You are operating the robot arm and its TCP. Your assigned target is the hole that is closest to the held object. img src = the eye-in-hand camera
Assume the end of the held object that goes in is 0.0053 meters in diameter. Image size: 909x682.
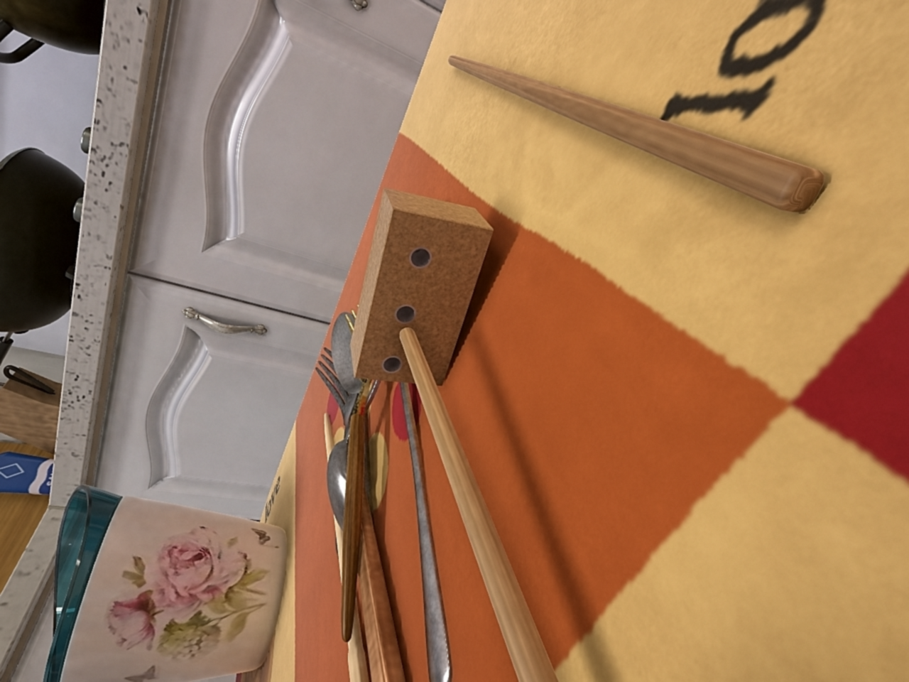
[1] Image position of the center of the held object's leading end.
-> (406, 332)
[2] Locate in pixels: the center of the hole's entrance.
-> (405, 314)
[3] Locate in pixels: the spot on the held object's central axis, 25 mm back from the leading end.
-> (425, 383)
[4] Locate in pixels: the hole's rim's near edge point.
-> (403, 306)
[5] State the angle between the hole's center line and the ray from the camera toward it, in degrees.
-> 30
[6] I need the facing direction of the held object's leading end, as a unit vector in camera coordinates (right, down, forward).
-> [-0.30, -0.61, 0.74]
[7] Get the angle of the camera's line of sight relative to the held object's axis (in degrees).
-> 40
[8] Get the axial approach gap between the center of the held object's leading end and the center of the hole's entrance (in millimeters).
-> 5.6
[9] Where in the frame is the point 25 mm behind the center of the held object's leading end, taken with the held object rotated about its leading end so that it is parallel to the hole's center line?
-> (419, 376)
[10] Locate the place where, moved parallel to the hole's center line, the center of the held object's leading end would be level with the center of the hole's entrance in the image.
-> (403, 324)
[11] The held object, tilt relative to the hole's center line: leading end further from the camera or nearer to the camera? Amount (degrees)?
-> 7 deg nearer
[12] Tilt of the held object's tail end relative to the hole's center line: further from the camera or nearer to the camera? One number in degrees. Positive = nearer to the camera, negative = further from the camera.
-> -7
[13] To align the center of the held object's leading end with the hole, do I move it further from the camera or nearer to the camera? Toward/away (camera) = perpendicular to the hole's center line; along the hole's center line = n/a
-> Nearer
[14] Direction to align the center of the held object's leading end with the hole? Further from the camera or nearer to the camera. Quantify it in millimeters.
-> 3.5 mm nearer
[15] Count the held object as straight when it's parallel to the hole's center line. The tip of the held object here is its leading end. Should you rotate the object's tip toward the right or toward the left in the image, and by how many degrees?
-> Toward the right, 2°
